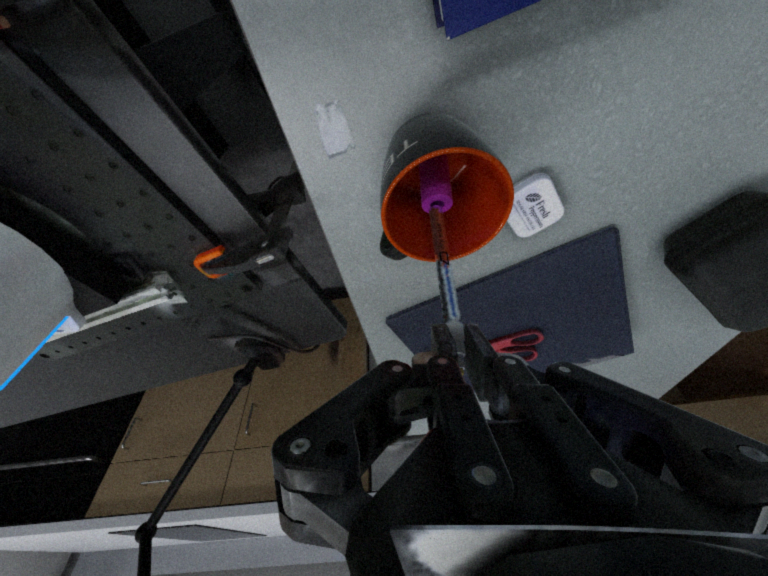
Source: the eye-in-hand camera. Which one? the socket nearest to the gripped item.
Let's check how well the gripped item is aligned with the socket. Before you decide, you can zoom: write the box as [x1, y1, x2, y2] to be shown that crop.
[380, 170, 480, 270]
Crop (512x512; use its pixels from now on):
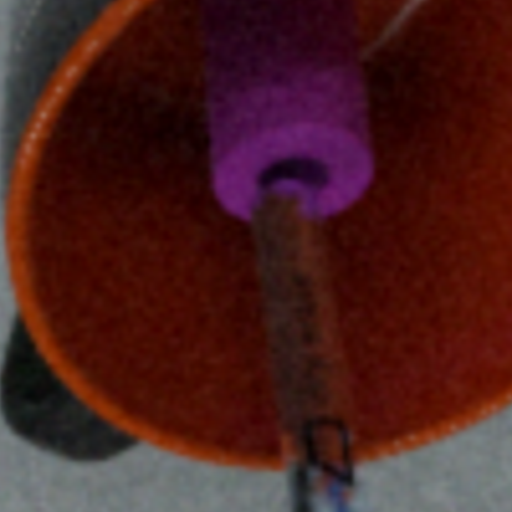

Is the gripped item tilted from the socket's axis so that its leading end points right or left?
Left

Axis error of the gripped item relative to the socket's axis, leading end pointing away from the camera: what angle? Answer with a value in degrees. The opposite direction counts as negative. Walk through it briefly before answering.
If it were straight, the gripped item would be seen about 55° from end-on
It's seen about 40° from end-on
Its rear end leans 55 - 40 = 15° towards the camera, so its leading end points away from the camera
=> 15
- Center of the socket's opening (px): (293, 179)
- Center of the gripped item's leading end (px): (283, 203)
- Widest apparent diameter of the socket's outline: 74 px
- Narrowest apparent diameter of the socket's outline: 44 px
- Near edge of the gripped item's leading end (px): (280, 176)
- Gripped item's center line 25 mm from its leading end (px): (302, 324)
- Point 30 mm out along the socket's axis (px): (309, 356)
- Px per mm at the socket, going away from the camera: 4.1
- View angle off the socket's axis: 54 degrees
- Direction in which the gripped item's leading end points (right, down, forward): [0.00, -0.81, 0.59]

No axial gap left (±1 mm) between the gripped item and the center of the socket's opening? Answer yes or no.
No
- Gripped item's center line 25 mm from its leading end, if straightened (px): (297, 353)
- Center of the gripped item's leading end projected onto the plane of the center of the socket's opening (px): (280, 171)
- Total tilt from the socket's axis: 15 degrees
